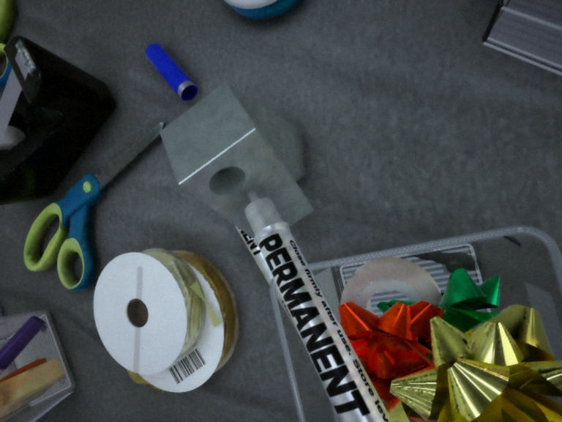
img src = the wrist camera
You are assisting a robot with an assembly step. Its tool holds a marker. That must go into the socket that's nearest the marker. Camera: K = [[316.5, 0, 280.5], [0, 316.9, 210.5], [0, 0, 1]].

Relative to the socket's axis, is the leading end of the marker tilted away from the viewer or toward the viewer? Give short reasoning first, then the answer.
If it were straight, the marker would be seen about 51° from end-on
It's seen about 55° from end-on
Its back end leans 55 - 51 = 4° away from the viewer, so its leading end points toward the viewer
Answer: Toward
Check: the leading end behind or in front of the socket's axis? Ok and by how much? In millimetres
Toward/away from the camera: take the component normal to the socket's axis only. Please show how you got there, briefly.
Leading end at [250, 191], socket at [227, 181]
Gap along the axis ≈ 1.9 mm
Pushed straight in, it lands at [248, 188]
Its miss has a component of 15.6 px away from the viewer
Scale that way ≈ 1.72 px/mm
Offset = 15.6 / 1.72 = 9.1 mm
Answer: 9.1 mm behind
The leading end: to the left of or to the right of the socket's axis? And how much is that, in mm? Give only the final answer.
6.0 mm right
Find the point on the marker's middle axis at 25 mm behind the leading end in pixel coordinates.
[276, 243]
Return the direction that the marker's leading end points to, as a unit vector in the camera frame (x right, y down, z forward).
[-0.41, -0.76, 0.49]
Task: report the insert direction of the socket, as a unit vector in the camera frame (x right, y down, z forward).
[-0.42, -0.72, 0.55]
